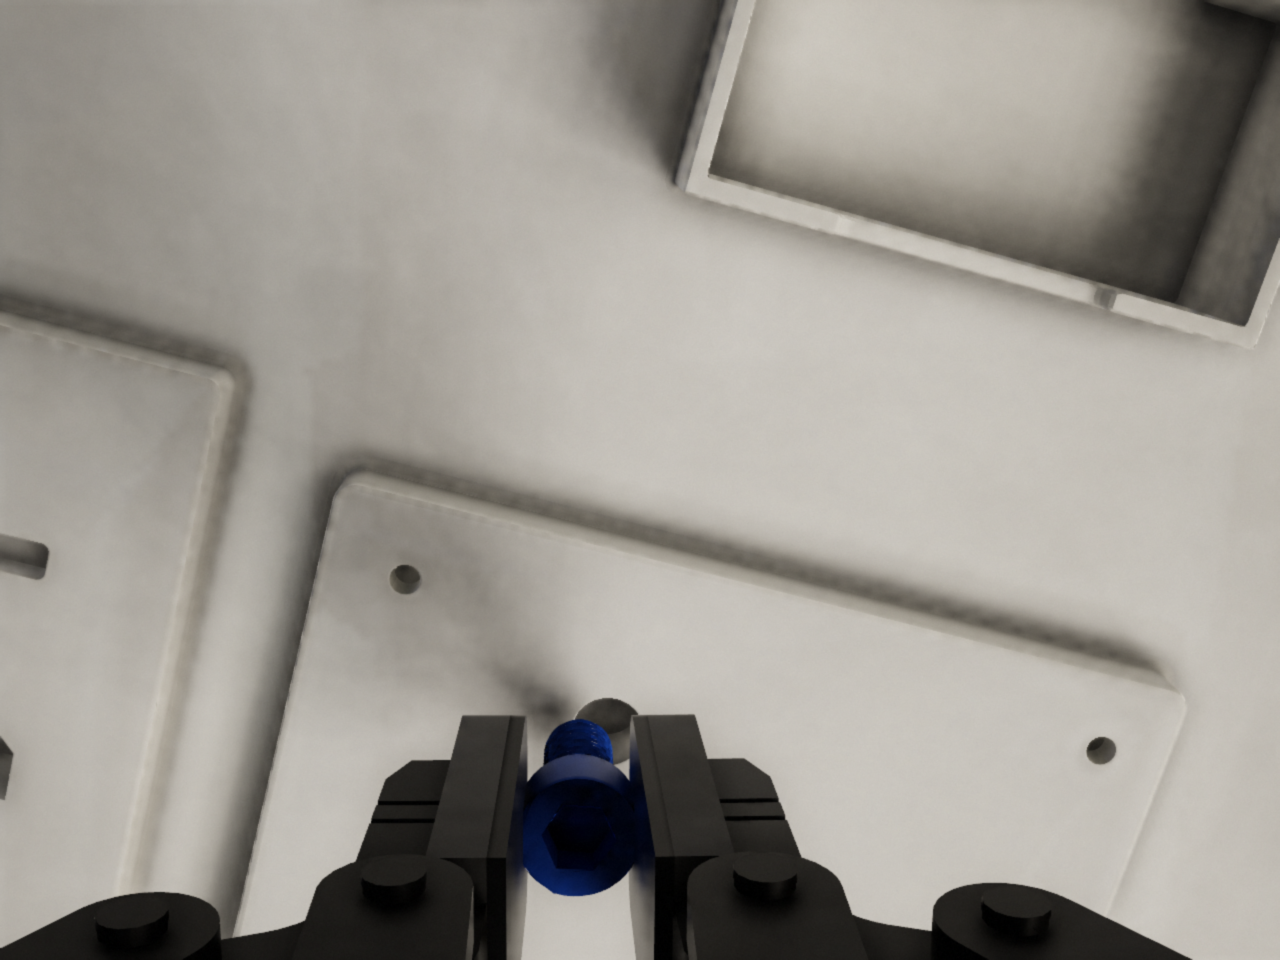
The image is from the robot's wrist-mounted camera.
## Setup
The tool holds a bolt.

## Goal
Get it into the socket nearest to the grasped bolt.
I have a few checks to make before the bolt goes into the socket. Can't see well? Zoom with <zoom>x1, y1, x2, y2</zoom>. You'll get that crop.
<zoom>390, 630, 710, 950</zoom>
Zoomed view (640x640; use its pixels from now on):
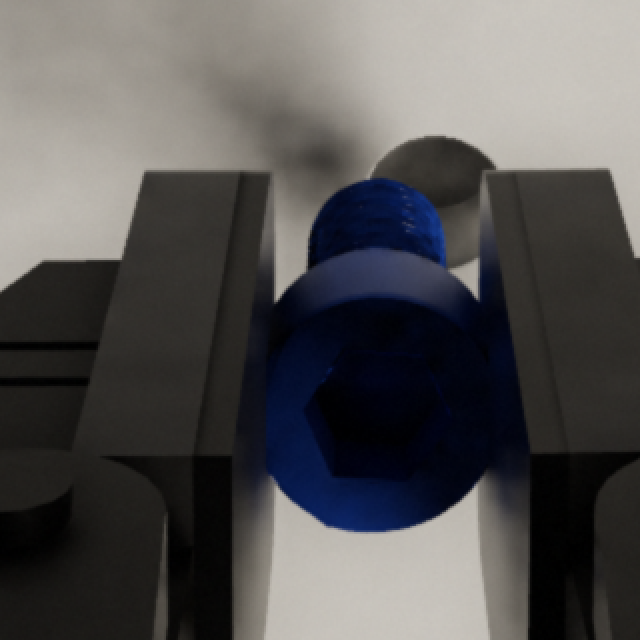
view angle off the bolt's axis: 18 degrees
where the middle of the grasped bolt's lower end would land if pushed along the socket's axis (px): (378, 204)
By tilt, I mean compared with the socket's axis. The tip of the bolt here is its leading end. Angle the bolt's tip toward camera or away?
toward
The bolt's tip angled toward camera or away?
away
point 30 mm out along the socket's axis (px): (437, 441)
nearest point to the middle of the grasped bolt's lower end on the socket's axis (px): (435, 242)
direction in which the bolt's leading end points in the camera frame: [-0.04, -0.13, 0.99]
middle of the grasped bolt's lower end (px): (377, 242)
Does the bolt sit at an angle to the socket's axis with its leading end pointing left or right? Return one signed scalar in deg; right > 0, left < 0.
-1
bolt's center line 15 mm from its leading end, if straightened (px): (372, 357)
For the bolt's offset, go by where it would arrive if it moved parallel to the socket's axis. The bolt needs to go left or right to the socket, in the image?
Right
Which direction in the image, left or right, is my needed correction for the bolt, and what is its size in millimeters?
Right, 4 mm
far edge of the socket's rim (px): (434, 269)
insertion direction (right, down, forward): [-0.03, -0.25, 0.97]
